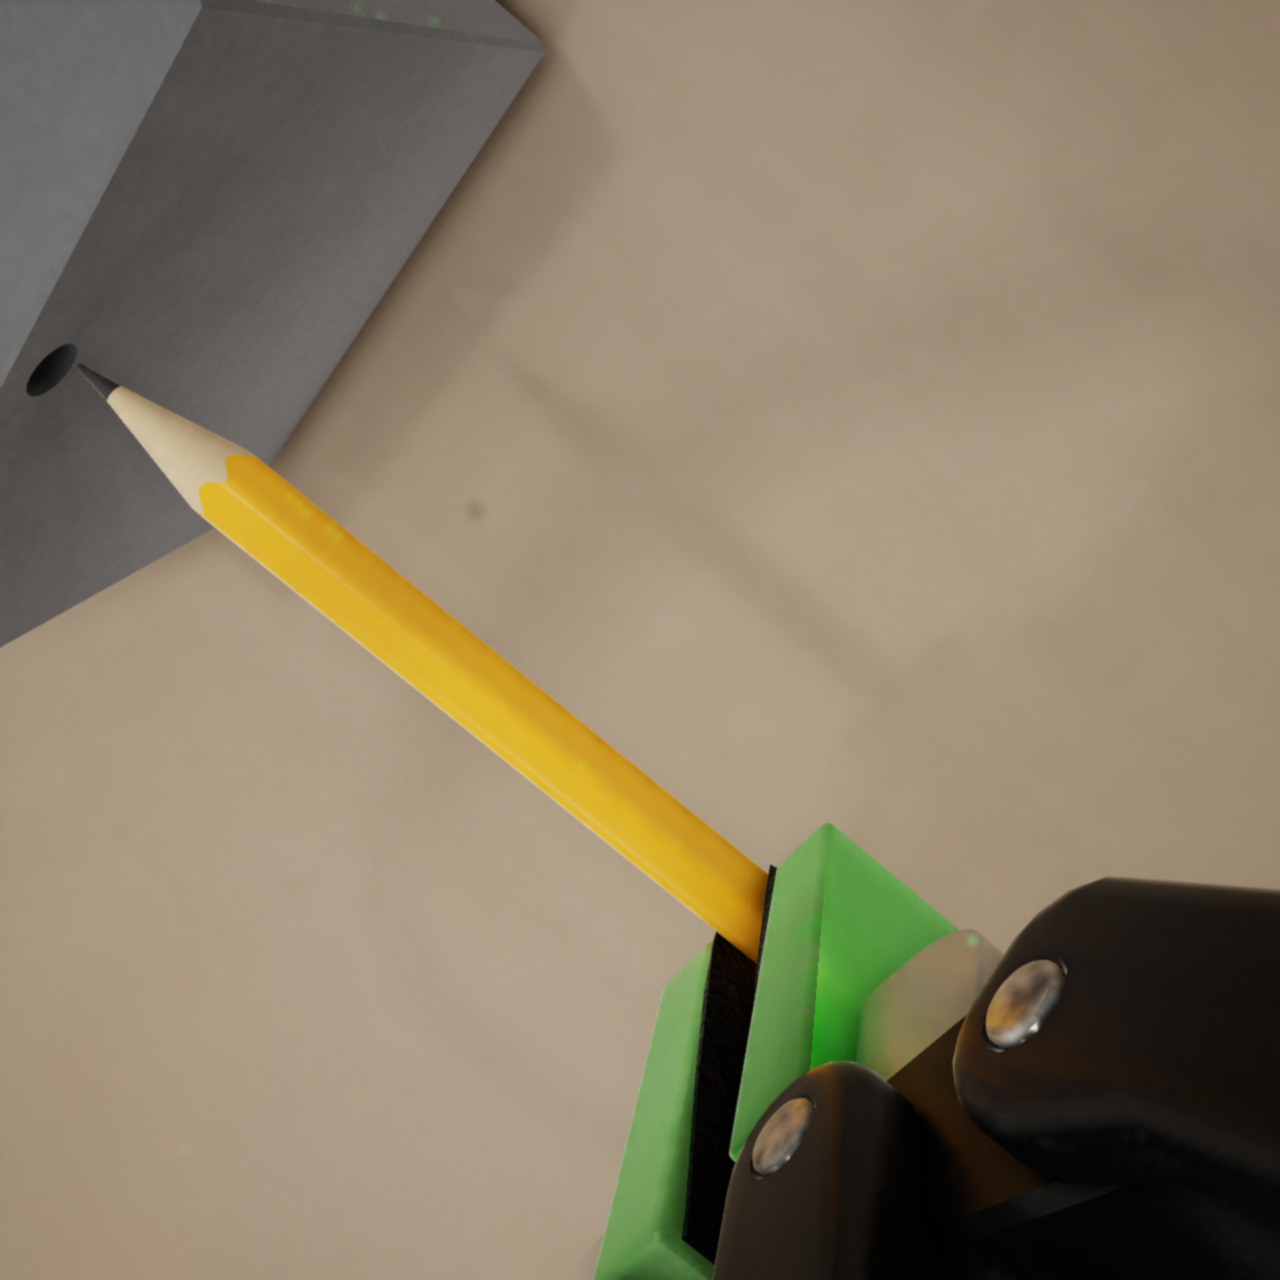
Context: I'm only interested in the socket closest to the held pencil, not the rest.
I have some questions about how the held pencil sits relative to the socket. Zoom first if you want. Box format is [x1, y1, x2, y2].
[0, 250, 380, 630]
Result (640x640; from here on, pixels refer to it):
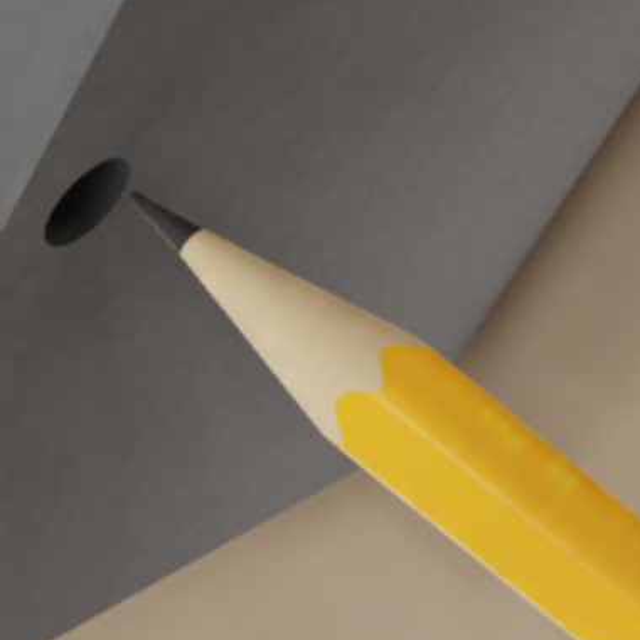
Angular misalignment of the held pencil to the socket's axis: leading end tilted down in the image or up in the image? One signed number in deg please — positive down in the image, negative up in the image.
1
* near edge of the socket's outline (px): (69, 187)
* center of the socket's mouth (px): (88, 202)
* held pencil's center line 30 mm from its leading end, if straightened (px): (592, 574)
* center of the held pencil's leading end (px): (129, 191)
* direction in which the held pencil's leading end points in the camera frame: [-0.77, -0.63, -0.09]
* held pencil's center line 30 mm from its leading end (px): (597, 570)
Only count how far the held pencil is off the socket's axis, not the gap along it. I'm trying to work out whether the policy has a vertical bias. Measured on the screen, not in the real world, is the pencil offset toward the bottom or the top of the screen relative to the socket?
Top
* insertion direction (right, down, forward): [-0.76, -0.64, -0.07]
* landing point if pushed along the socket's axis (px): (88, 157)
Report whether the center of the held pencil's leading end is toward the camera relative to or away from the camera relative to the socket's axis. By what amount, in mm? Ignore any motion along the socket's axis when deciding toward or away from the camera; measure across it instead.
toward, 4 mm
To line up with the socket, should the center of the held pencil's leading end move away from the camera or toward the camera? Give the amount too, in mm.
away, 4 mm
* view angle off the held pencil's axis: 71°
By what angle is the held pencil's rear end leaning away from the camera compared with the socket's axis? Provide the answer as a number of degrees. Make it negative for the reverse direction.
1
